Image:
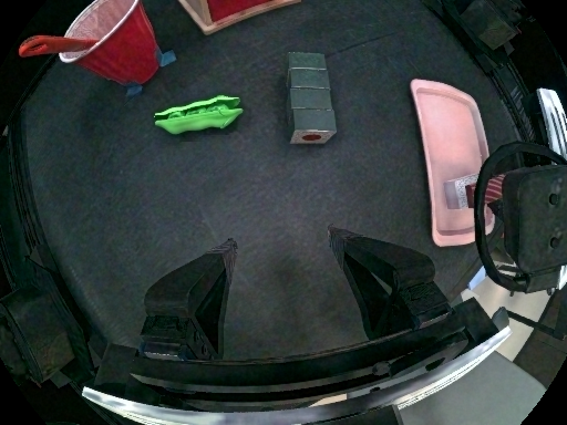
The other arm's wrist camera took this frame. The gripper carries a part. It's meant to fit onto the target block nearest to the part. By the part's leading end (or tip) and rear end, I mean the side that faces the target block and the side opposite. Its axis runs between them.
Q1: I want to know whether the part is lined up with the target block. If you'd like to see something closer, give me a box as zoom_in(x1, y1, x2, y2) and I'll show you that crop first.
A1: zoom_in(410, 130, 530, 250)
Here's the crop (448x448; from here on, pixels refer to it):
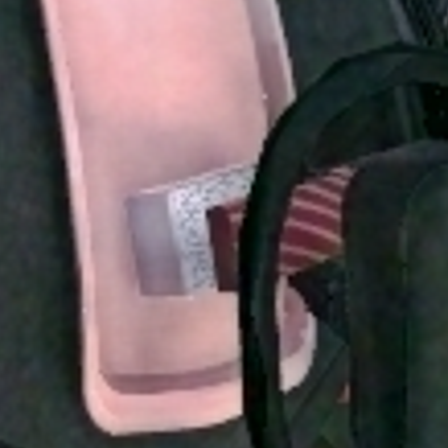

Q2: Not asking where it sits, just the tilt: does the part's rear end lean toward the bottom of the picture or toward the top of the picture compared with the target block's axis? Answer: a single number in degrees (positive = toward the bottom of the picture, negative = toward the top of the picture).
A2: 1.1

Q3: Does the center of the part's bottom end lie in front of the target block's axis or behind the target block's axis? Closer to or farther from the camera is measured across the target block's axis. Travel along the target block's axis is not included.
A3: in front

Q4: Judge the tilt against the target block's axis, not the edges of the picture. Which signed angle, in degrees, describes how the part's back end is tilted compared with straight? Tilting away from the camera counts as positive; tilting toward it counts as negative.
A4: -6.8°
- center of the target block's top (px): (235, 225)
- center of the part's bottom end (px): (283, 225)
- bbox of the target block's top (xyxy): [168, 158, 290, 302]
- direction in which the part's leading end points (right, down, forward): [0.05, -0.05, 1.00]
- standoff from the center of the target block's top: 31.7 mm
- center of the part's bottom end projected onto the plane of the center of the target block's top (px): (213, 230)
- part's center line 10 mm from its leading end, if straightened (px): (307, 223)
